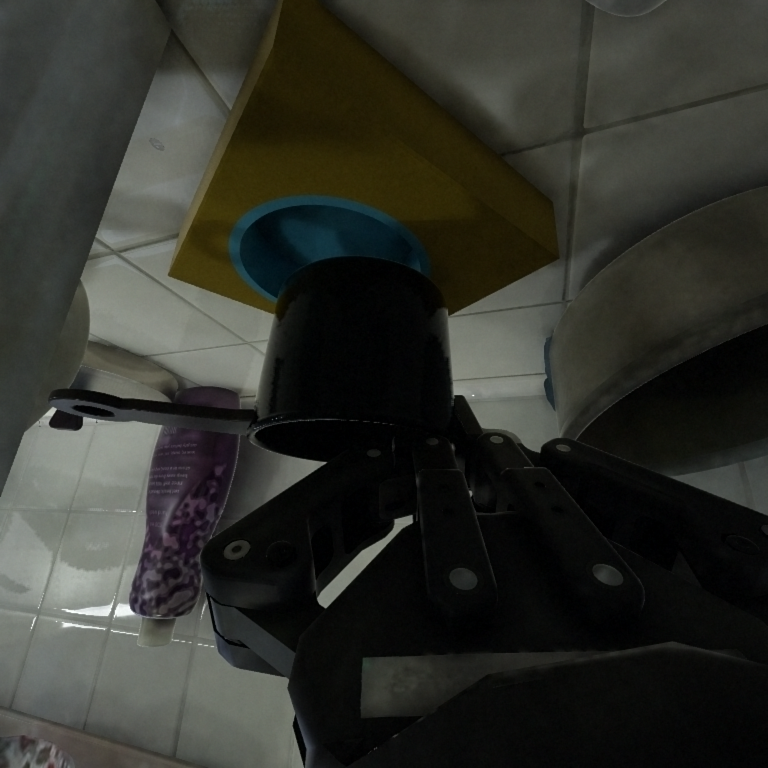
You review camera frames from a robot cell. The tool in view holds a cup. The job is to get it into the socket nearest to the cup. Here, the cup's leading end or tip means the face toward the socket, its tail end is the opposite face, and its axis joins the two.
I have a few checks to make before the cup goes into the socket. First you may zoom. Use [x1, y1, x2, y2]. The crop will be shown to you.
[130, 80, 600, 550]
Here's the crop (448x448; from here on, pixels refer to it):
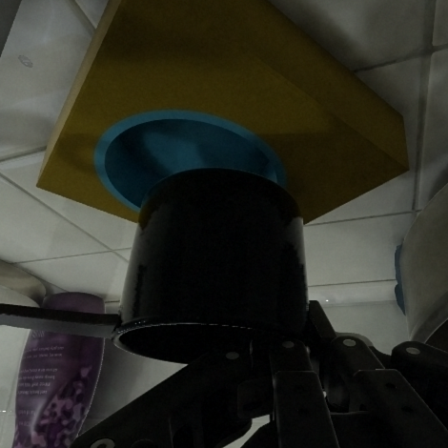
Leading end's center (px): [222, 214]
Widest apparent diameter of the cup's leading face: 155 px
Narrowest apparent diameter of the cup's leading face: 84 px
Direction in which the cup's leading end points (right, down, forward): [0.04, -0.93, 0.36]

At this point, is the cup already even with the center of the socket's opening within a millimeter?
No
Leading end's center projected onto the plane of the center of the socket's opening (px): [224, 190]
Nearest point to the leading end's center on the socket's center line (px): [189, 207]

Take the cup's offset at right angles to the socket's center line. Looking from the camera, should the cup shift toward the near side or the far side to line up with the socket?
Near side

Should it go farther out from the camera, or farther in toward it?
Farther in toward the camera, 2.7 mm.

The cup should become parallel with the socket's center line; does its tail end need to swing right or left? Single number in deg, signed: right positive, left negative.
-0.3

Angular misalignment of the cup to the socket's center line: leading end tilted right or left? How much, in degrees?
Left, 0.3 degrees
